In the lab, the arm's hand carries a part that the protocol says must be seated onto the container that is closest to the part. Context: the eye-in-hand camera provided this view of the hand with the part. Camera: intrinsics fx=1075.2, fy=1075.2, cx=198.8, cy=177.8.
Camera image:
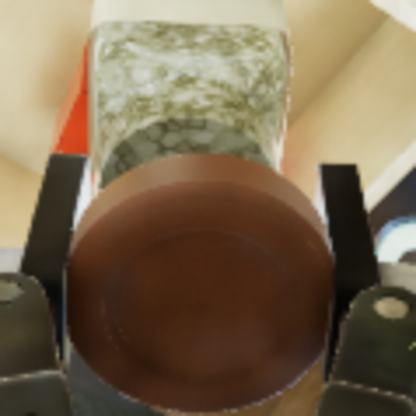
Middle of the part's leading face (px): (200, 268)
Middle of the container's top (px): (187, 195)
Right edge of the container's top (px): (283, 195)
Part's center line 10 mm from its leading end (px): (200, 303)
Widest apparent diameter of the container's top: 191 px
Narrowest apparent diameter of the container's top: 150 px
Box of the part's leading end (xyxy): [67, 152, 333, 373]
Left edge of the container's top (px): (90, 195)
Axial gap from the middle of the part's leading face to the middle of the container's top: 27.8 mm
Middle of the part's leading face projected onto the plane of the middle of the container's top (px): (199, 171)
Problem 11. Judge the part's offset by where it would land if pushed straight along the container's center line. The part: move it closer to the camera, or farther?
Farther
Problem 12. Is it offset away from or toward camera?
Toward
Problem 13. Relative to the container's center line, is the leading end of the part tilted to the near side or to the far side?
Far side
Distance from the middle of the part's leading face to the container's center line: 6.1 mm
